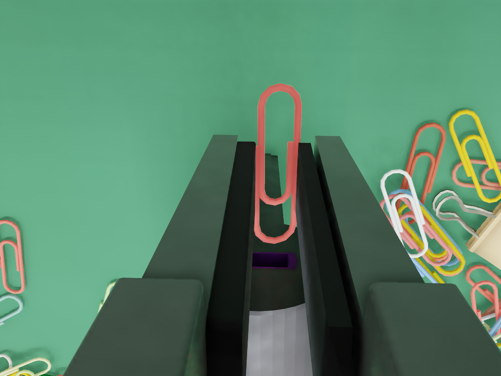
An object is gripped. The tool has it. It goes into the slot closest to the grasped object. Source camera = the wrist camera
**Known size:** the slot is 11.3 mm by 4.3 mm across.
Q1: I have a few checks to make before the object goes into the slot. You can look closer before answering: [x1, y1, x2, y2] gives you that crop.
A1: [110, 10, 380, 280]
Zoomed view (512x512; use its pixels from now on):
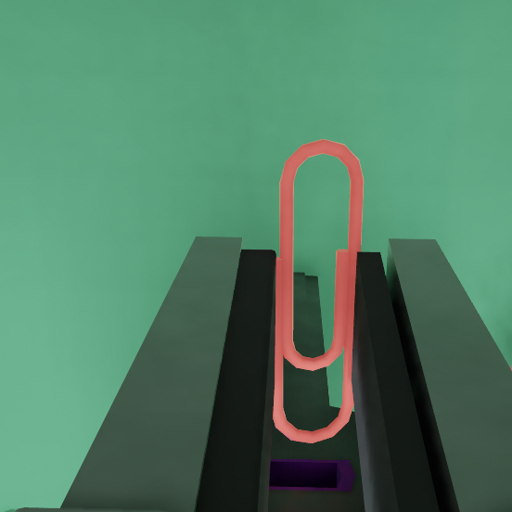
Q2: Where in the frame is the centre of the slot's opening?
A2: (281, 473)
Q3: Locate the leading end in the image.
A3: (312, 443)
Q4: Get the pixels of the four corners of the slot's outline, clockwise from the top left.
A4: (223, 460), (341, 462), (341, 488), (218, 485)
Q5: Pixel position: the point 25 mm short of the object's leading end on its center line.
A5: (317, 171)
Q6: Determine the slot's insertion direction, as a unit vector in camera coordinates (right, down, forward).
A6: [0.01, 0.91, 0.41]
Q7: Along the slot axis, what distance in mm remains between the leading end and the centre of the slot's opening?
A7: 3 mm
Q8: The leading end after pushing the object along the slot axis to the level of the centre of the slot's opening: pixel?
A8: (311, 474)
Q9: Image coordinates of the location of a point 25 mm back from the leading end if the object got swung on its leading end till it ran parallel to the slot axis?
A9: (314, 177)
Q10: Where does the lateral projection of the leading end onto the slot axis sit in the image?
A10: (281, 442)
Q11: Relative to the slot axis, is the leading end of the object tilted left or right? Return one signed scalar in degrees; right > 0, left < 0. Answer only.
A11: -1
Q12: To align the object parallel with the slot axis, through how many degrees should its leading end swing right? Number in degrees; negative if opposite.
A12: 1
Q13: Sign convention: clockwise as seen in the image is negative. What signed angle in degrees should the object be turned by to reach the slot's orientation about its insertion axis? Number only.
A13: -15
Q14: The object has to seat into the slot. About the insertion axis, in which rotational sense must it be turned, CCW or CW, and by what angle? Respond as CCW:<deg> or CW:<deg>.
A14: CW:15
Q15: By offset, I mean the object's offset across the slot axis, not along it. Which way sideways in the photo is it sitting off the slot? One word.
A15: right
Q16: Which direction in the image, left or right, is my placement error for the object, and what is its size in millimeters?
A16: Right, 3 mm
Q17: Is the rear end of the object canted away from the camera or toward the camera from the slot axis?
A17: away
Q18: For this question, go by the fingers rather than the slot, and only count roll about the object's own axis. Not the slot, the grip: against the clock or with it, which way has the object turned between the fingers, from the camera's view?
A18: against
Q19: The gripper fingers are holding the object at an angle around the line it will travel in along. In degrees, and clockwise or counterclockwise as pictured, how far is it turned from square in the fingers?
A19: 14 degrees, counterclockwise
